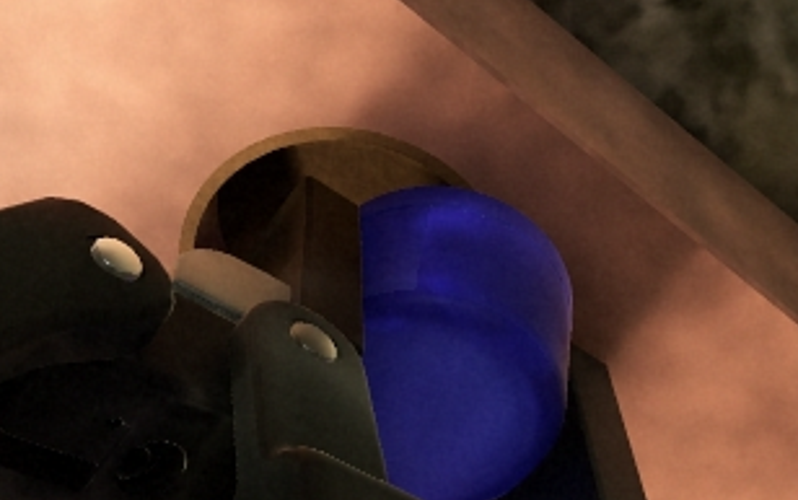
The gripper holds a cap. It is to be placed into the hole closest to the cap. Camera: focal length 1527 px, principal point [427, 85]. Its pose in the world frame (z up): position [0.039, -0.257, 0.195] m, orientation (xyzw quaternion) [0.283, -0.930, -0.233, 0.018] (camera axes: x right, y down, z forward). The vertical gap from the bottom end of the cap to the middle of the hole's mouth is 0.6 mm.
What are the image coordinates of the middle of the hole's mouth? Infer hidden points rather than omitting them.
[343, 275]
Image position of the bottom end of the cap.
[440, 296]
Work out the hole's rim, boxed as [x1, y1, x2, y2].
[193, 140, 495, 398]
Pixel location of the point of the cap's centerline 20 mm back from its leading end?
[423, 405]
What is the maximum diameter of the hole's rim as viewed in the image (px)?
306 px
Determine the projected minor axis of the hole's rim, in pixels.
253 px
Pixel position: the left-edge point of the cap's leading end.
[312, 269]
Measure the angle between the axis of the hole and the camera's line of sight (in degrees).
35°
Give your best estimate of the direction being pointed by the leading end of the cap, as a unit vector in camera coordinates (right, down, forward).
[0.10, -0.45, 0.89]
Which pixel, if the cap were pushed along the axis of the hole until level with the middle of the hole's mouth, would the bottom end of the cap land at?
[441, 294]
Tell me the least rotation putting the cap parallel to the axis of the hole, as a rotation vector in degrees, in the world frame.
[1, 0, 0]
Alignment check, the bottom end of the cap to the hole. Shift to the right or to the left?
Left
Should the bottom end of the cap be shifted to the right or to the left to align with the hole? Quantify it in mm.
Left, 11.8 mm
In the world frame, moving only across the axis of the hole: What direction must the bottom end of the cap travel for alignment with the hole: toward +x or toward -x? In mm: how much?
+x, 10.8 mm
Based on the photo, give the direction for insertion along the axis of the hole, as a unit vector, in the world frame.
[0.00, 0.00, -1.00]
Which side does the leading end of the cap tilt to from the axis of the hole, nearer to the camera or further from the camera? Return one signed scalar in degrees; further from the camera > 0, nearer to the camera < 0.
-1
